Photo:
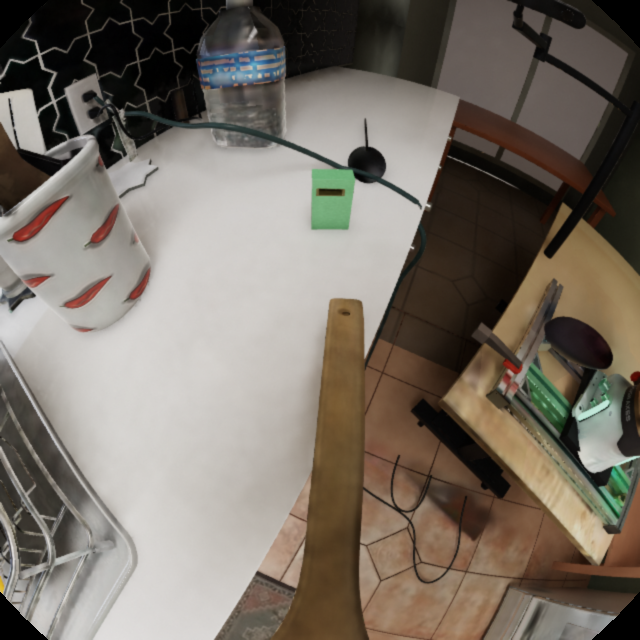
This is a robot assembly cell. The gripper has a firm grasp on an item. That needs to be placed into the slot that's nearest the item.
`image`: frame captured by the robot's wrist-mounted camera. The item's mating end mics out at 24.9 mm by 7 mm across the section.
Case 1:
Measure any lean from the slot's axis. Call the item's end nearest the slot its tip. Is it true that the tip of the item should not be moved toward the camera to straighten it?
No

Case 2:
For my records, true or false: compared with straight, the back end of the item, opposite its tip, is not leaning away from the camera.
True

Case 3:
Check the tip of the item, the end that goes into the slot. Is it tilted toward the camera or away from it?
Away from it

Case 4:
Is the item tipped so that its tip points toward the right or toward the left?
Its tip points toward the right.

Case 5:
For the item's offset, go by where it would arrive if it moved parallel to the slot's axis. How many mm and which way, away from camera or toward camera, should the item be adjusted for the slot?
4 mm away from the camera.

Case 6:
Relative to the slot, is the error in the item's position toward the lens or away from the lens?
Toward the lens
